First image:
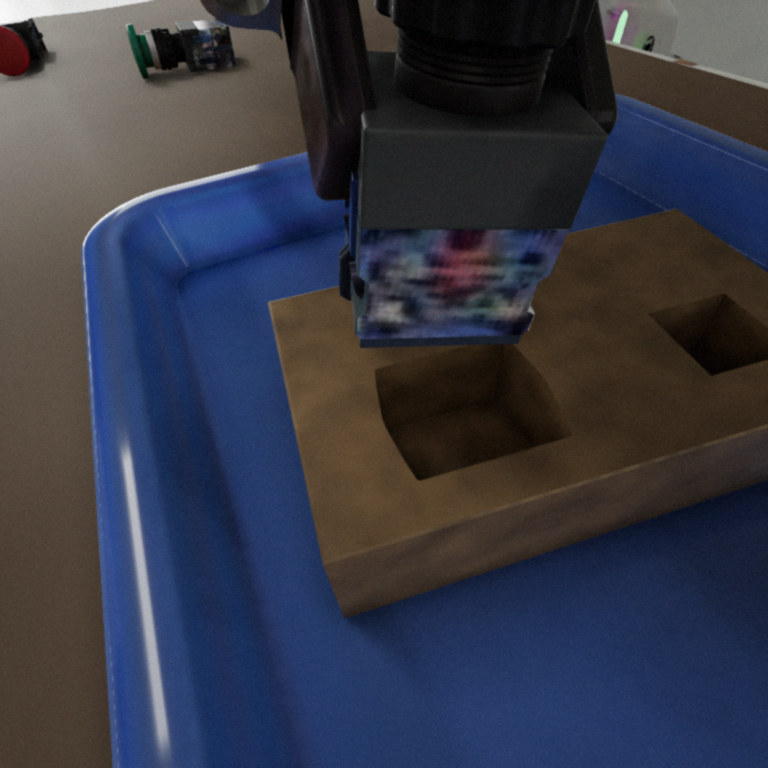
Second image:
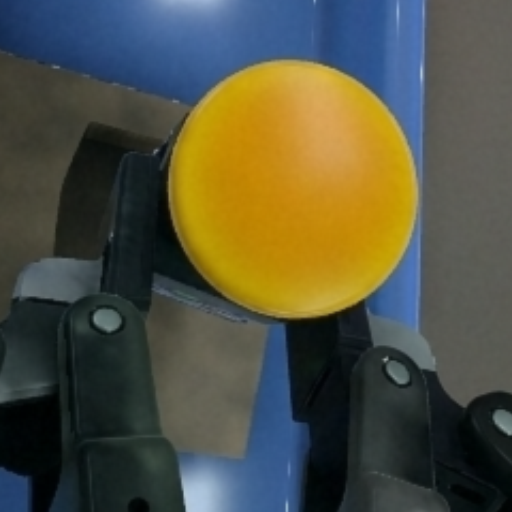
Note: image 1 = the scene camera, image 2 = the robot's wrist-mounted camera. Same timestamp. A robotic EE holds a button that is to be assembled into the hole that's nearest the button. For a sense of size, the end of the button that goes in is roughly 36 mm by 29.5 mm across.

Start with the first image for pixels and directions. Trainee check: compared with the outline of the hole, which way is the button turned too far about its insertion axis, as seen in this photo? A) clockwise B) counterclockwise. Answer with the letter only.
A
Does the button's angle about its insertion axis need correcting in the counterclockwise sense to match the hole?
Yes.
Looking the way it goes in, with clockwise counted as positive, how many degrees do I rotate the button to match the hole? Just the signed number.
-10
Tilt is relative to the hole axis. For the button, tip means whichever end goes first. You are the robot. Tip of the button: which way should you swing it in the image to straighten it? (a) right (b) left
a
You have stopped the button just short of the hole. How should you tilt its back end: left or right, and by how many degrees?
Left, 8°
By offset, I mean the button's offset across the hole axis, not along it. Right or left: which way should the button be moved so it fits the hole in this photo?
right
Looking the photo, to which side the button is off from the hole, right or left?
Left
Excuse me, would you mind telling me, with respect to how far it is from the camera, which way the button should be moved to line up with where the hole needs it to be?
Nearer the camera
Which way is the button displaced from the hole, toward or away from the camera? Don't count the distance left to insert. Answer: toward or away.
away
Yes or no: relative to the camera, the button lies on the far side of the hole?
Yes
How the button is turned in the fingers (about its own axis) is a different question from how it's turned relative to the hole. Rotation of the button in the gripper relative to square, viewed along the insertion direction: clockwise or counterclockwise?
Clockwise
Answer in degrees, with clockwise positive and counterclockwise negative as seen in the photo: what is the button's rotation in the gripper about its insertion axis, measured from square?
+10°
